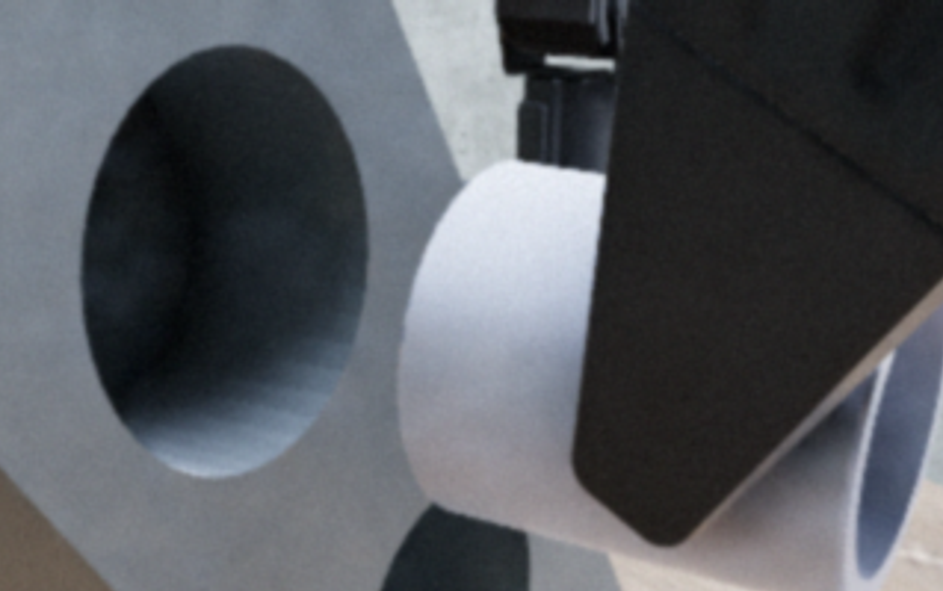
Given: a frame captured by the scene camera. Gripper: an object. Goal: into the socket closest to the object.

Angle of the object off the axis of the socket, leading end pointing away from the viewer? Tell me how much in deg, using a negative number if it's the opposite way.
-3
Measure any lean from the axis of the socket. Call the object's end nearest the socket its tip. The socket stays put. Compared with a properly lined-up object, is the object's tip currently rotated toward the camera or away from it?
The tip is rotated 3° toward the camera.
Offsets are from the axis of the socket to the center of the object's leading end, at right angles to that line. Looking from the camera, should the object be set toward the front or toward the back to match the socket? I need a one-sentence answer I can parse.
It should be set toward the front.
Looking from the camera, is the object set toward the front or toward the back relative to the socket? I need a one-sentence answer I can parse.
It is set toward the back.
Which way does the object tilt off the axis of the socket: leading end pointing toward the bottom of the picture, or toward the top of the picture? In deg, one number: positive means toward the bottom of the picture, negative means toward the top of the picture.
-2
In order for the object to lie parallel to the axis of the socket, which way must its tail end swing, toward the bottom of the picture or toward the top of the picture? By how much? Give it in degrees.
up, 2°
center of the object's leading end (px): (489, 340)
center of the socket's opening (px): (242, 270)
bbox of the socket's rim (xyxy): [81, 45, 368, 477]
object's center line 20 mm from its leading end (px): (681, 381)
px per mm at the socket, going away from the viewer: 7.3
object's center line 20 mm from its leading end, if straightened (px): (678, 375)
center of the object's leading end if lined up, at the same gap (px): (412, 299)
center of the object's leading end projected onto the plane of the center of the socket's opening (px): (331, 312)
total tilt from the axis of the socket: 3°
